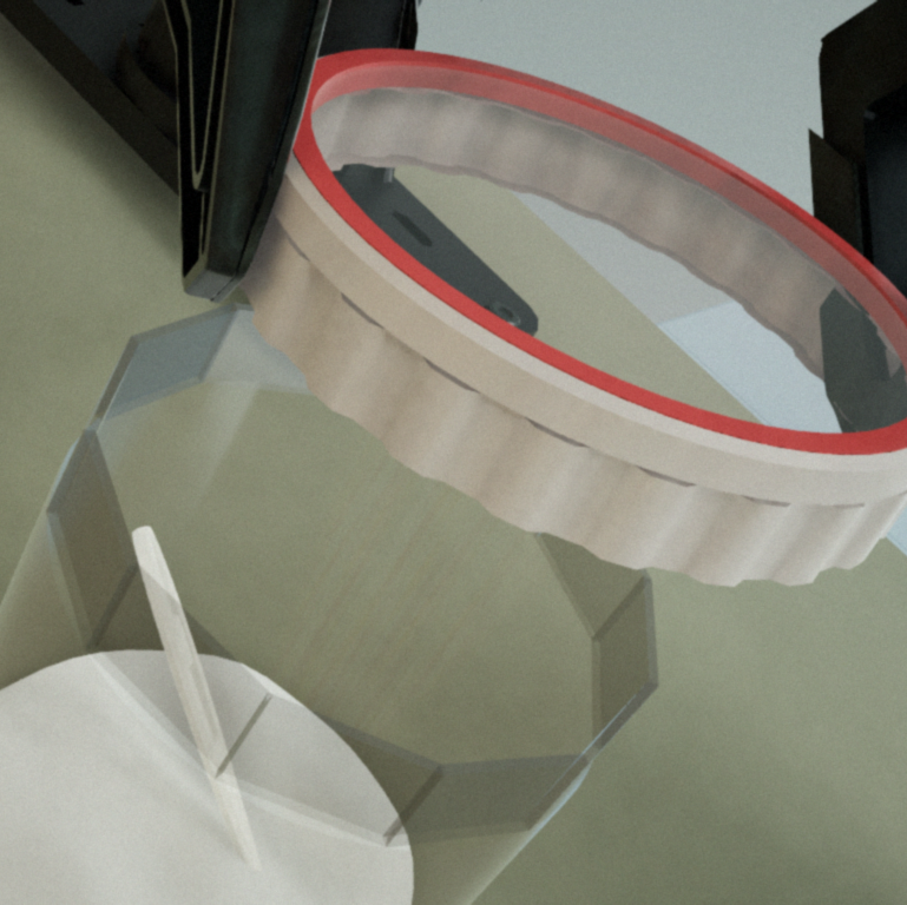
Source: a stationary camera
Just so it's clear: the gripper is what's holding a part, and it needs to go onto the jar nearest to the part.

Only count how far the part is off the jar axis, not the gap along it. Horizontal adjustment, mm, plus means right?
-6.1 mm

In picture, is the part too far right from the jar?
Yes

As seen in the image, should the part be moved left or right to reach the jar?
Left

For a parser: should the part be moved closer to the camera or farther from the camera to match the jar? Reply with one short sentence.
It should be moved closer to the camera.

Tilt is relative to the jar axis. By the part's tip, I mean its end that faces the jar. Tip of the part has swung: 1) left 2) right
2

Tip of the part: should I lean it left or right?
Left.

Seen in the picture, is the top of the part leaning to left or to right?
left
